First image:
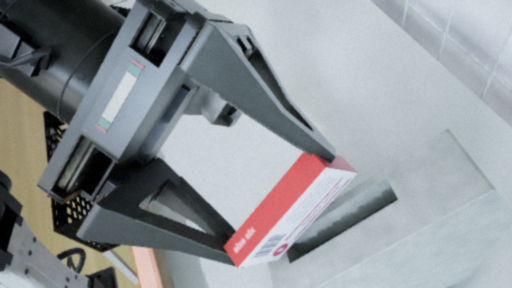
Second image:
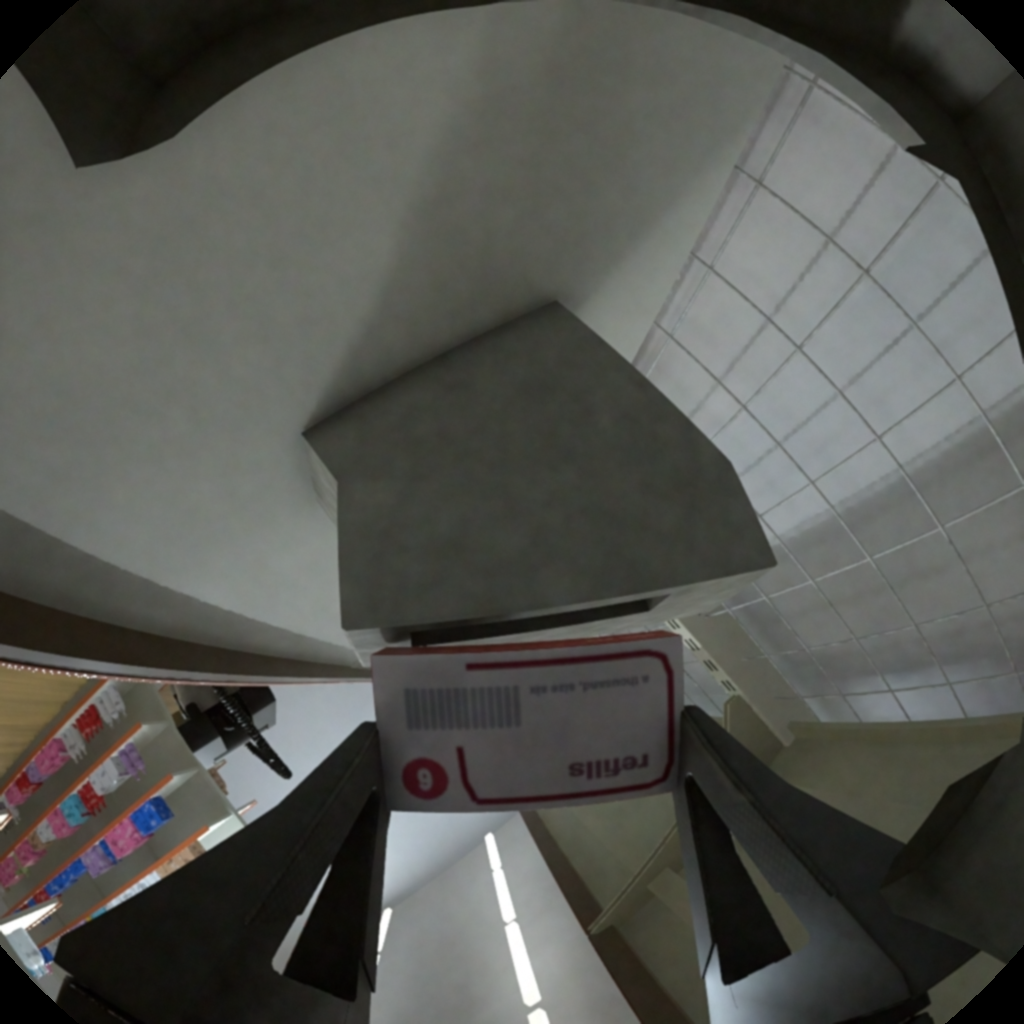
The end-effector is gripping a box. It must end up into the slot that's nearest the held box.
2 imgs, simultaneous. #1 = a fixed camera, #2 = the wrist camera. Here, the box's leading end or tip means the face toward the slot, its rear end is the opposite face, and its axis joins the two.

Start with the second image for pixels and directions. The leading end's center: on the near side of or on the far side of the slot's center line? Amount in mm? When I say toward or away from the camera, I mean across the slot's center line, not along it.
13 mm to the near side
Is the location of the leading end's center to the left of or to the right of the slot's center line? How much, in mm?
5 mm left
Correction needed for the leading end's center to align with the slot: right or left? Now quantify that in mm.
5 mm right
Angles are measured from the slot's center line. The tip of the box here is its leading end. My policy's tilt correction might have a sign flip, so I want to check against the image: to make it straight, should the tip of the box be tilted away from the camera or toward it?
The tip should be tilted away from the camera.
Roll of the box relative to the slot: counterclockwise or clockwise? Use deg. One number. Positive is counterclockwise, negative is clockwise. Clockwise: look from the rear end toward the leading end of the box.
13
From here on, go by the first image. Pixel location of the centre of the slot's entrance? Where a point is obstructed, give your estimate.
[336, 222]
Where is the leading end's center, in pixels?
[308, 209]
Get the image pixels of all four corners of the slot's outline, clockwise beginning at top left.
[283, 241], [385, 177], [398, 199], [289, 264]
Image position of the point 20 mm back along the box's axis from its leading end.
[289, 209]
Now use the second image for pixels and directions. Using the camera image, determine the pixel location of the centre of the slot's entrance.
[546, 622]
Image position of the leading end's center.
[527, 645]
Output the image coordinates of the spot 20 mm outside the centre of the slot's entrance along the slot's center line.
[564, 701]
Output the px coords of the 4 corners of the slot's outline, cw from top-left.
[410, 631], [672, 593], [649, 611], [411, 647]
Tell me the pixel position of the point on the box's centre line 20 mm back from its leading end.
[532, 733]
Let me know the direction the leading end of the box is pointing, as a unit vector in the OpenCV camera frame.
[-0.06, -0.99, 0.16]
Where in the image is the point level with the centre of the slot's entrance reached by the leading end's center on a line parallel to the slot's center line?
[520, 613]
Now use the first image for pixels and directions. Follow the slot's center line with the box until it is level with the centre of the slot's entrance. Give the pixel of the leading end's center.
[316, 213]
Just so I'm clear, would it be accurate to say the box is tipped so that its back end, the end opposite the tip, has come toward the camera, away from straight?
Yes
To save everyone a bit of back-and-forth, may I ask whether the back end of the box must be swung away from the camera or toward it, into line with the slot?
Away
